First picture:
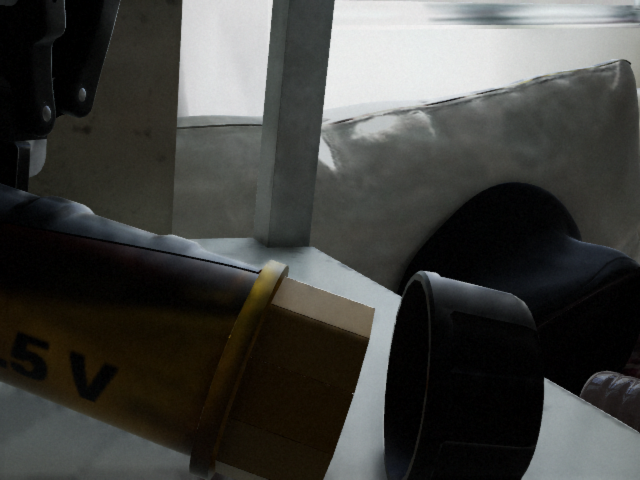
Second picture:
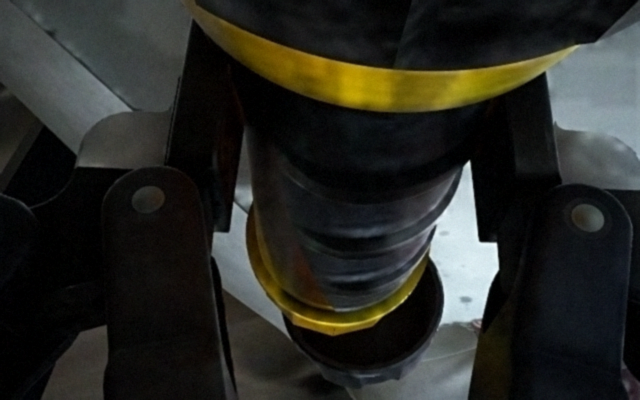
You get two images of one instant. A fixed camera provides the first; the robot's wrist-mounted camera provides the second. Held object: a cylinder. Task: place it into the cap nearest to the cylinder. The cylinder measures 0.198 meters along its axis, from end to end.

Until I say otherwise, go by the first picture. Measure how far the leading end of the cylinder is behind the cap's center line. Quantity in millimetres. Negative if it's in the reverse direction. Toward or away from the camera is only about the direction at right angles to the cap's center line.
-5.6
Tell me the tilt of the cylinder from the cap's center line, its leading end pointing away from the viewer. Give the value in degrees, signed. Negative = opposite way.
-1.0
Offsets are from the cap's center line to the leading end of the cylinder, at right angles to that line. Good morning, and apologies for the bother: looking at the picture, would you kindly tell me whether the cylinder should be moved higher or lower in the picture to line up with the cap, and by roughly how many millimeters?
Higher, by 7.3 mm
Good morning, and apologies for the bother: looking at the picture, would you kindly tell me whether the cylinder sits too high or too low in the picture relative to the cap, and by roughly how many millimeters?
Too low, by 7.3 mm
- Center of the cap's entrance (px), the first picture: (403, 377)
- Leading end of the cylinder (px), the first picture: (341, 400)
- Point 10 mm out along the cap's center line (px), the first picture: (362, 371)
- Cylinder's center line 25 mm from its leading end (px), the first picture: (238, 364)
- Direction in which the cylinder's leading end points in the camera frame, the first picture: [0.94, 0.33, -0.04]
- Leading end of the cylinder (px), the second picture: (334, 260)
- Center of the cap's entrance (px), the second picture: (361, 293)
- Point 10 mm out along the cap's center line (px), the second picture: (360, 279)
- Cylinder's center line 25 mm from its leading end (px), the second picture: (338, 232)
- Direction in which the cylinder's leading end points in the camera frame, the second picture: [-0.03, 0.38, 0.92]
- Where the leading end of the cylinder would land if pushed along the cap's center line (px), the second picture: (336, 281)
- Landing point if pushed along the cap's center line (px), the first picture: (405, 409)
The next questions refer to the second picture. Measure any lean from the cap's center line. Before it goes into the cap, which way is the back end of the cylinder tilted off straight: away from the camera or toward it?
The back end is tilted 10.2° toward the camera.
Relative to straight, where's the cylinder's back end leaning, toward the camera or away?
It's leaning toward the camera.
